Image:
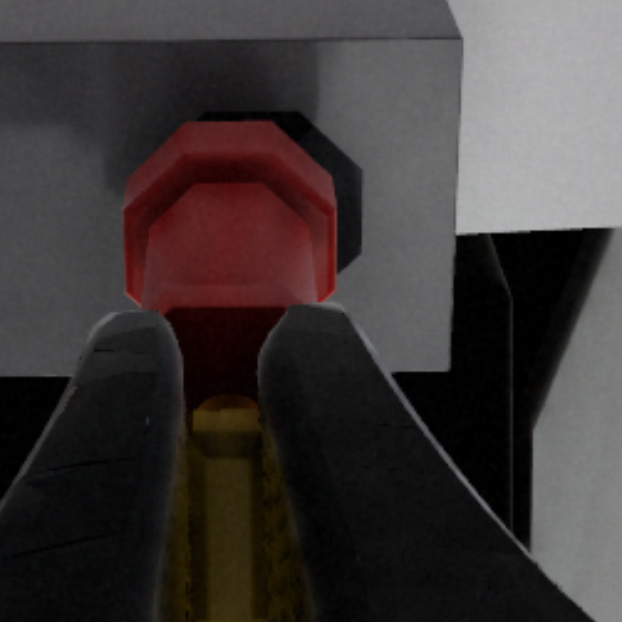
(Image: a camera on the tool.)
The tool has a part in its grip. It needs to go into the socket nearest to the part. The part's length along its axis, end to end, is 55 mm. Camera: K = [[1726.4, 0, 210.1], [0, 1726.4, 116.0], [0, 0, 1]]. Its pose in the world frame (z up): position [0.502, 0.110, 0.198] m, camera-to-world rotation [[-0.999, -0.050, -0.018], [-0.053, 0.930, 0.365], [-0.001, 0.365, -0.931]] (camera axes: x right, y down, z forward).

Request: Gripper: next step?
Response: Swing the part's back end 2 degrees away from the camera, pivoting on its leading end. Shift the part 2 mm right and 3 mm away from the camera. Then guide it straight in.
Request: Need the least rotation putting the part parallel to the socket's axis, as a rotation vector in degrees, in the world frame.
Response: [-2, -1, 0]
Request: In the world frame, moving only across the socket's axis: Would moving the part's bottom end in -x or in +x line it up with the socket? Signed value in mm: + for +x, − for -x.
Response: -2
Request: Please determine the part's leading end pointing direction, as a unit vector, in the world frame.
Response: [-0.01, 0.04, -1.00]
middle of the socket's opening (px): (252, 213)
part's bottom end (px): (229, 213)
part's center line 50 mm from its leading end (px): (229, 501)
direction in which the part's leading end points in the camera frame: [0.01, -0.33, 0.94]
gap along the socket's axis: 6 mm
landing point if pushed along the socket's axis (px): (229, 187)
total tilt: 2 degrees
